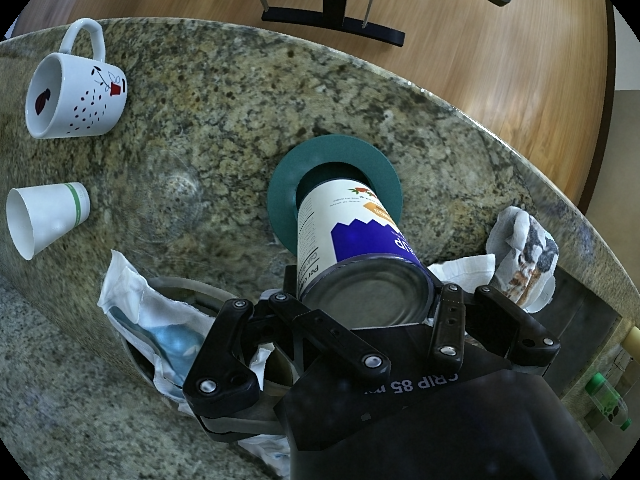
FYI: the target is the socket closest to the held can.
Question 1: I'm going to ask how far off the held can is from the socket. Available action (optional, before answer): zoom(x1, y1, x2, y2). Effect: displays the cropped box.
zoom(170, 50, 430, 310)
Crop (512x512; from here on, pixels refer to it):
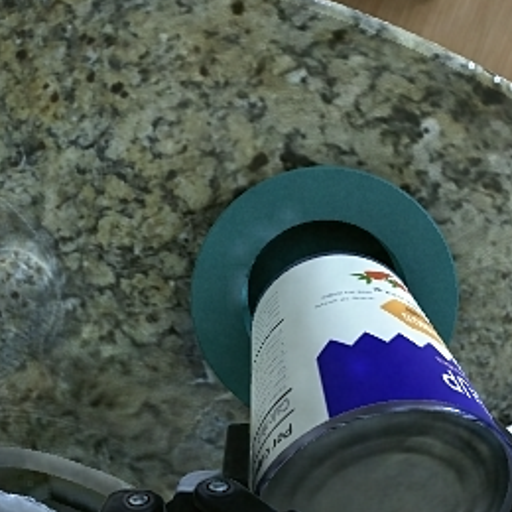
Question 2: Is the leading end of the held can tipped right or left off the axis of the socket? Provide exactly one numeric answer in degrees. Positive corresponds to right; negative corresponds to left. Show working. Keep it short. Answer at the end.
Leading end at (334, 331)
50 mm back along its center line: (353, 393)
If it were straight, that would be at (343, 367)
The difference has a component of 11.3 px right
At about 2.79 px/mm, that's 11.3 / 2.79 = 4.1 mm
Its tail end leans asin(4.1 / 50) = 5° that way, so its leading end points left
Answer: -5
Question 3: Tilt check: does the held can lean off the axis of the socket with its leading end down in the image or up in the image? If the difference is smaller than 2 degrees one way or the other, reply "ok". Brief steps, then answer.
Leading end at (334, 331)
50 mm back along its center line: (353, 393)
If it were straight, that would be at (343, 367)
The difference has a component of 26.9 px down in the image
At about 2.64 px/mm, that's 26.9 / 2.64 = 10.2 mm
Its tail end leans asin(10.2 / 50) = 12° that way, so its leading end points up in the image
Answer: Up
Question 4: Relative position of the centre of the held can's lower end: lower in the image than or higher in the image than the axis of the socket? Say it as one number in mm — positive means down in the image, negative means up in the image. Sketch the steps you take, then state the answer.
Leading end at (334, 331), socket at (325, 304)
Gap along the axis ≈ 9.7 mm
Pushed straight in, it lands at (333, 326)
Its miss has a component of 21.6 px down in the image
Scale that way ≈ 2.12 px/mm
Offset = 21.6 / 2.12 = 10.2 mm
Answer: 10.2
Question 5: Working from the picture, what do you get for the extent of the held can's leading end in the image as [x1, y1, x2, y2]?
[250, 250, 415, 401]
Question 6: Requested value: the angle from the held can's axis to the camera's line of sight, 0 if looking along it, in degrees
28 degrees
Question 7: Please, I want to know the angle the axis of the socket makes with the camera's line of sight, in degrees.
12 degrees
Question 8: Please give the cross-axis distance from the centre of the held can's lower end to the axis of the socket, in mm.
10.9 mm
